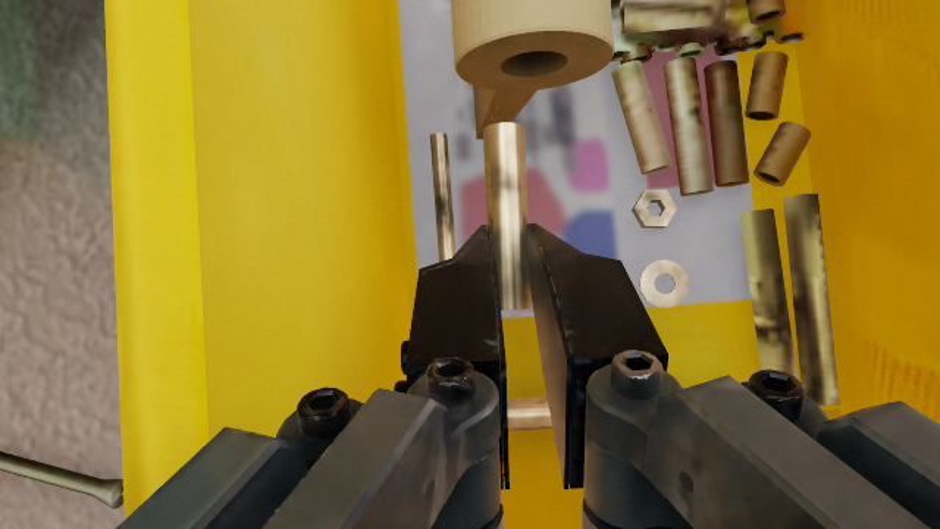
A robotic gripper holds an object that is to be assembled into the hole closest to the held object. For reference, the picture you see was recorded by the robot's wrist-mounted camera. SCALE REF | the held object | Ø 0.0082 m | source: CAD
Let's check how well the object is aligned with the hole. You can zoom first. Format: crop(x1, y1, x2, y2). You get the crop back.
crop(360, 0, 710, 350)
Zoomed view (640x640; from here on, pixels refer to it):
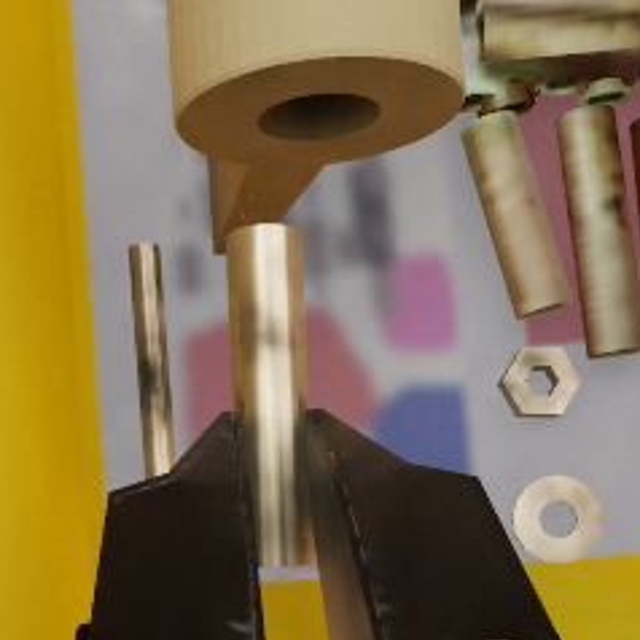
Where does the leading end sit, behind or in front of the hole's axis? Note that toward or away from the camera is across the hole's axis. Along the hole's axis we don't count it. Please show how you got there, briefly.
Leading end at (262, 235), hole at (318, 118)
Gap along the axis ≈ 10.1 mm
Pushed straight in, it lands at (256, 147)
Its miss has a component of 22.8 px away from the viewer
Scale that way ≈ 3.29 px/mm
Offset = 22.8 / 3.29 = 6.9 mm
Final answer: Behind
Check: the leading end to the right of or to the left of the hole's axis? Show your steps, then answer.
Leading end at (262, 235), hole at (318, 118)
Gap along the axis ≈ 10.1 mm
Pushed straight in, it lands at (256, 147)
Its miss has a component of 63.8 px to the left
Scale that way ≈ 9.19 px/mm
Offset = 63.8 / 9.19 = 6.9 mm
Final answer: Left
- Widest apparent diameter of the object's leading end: 75 px
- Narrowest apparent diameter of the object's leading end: 21 px
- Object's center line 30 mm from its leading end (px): (275, 502)
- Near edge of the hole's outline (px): (318, 93)
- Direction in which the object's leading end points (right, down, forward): [-0.04, -1.00, 0.08]
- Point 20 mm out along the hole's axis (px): (332, 303)
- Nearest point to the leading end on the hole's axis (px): (325, 211)
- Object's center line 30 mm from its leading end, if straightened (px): (281, 502)
